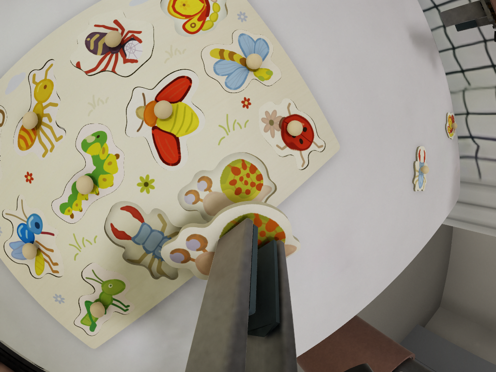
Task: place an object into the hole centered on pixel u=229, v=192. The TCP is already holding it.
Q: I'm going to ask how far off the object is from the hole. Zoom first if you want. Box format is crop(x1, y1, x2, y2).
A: crop(80, 120, 330, 370)
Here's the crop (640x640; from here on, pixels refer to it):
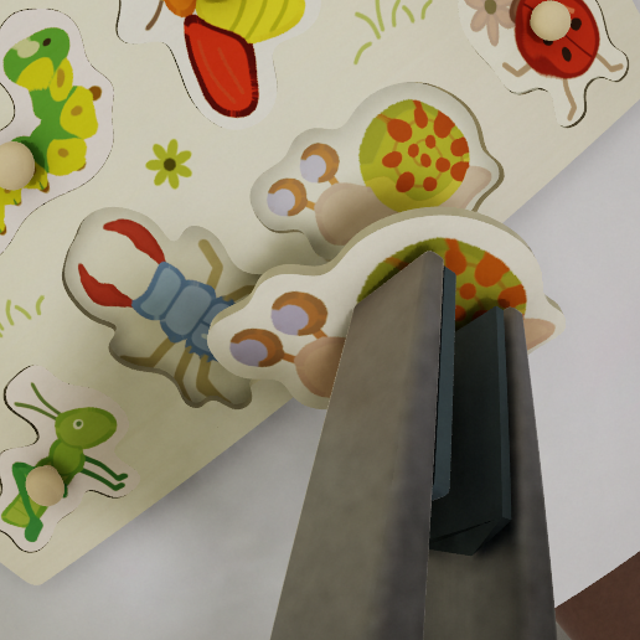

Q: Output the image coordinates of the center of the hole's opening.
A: (383,184)

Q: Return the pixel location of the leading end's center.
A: (386,327)

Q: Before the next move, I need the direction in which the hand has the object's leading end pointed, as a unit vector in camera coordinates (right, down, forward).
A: [-0.13, -0.41, 0.90]

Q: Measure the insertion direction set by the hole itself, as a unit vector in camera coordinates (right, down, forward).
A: [-0.36, -0.11, 0.93]

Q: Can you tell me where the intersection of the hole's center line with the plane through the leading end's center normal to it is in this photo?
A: (449,214)

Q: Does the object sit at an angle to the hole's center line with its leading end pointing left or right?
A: right

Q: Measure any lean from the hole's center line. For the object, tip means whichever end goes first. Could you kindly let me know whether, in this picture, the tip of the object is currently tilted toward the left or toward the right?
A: The tip is tilted toward the right.

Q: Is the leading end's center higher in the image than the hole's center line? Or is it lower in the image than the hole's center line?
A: lower

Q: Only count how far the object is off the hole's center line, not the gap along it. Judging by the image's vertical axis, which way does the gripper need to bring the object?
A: Up

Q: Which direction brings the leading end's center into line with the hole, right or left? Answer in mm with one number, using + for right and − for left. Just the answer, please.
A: 14.1

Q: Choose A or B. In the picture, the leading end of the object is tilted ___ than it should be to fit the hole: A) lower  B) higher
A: B

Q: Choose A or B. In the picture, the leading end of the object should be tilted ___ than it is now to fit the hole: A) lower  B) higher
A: A

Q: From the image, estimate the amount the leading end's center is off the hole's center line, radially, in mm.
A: 27.2 mm
